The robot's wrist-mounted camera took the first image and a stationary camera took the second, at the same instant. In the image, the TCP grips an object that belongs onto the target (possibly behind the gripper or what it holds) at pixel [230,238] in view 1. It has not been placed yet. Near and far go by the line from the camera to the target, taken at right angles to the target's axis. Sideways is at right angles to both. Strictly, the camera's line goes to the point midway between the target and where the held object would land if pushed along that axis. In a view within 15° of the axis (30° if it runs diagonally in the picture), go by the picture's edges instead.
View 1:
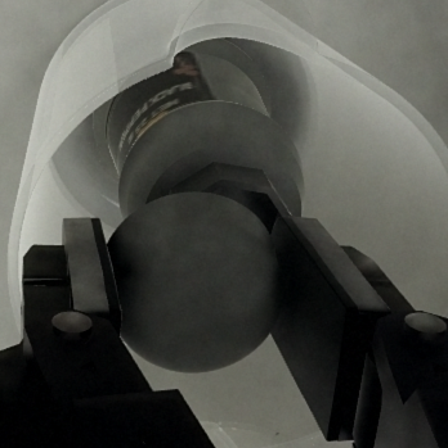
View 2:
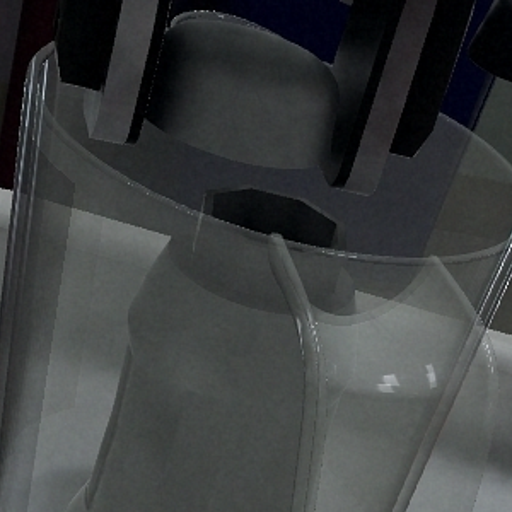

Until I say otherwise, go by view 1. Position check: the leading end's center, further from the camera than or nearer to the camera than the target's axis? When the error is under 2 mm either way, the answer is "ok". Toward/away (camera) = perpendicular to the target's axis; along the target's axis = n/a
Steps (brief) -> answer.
View 1: leading end at [187, 273], target at [230, 238]
View 2: leading end at [234, 124], target at [275, 219]
Let g be the gap along the axis, d the offset away from view 1's camera, and s the offset to the right in view 1
s ≈ -9.3 mm
In view 1 it looks 3.0 mm out along the axis: 0.49 g + 0.87 d + 0.04 s = 3.0
In view 2 it looks 12.4 mm out along the axis: 0.92 g - 0.32 d + 0.24 s = 12.4
Solving: g = 14.4 mm, d = -4.2 mm
Answer: nearer

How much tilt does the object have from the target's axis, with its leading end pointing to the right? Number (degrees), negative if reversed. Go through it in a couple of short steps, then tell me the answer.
Leading end at [187, 273]
10 mm back along its center line: [198, 301]
If it were straight, that would be at [196, 303]
The difference has a component of 2.0 px to the right
At about 6.1 px/mm, that's 2.0 / 6.1 = 0.3 mm
Its tail end leans asin(0.3 / 10) = 2° that way, so its leading end points to the left
Answer: -2

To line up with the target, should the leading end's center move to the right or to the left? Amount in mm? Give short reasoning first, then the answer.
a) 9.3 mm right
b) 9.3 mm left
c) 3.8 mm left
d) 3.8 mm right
Leading end at [187, 273], target at [230, 238]
Gap along the axis ≈ 14.4 mm
Pushed straight on, it lands at [176, 236]
Its miss has a component of 49.8 px to the left
Scale that way ≈ 5.37 px/mm
Offset = 49.8 / 5.37 = 9.3 mm
Answer: a
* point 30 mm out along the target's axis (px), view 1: [265, 324]
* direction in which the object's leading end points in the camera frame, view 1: [-0.03, -0.39, 0.92]
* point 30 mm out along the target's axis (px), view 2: [323, 45]
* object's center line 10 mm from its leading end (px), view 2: [250, 64]
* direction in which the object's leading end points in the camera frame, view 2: [-0.32, 0.85, 0.43]
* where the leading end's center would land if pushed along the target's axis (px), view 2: [213, 207]
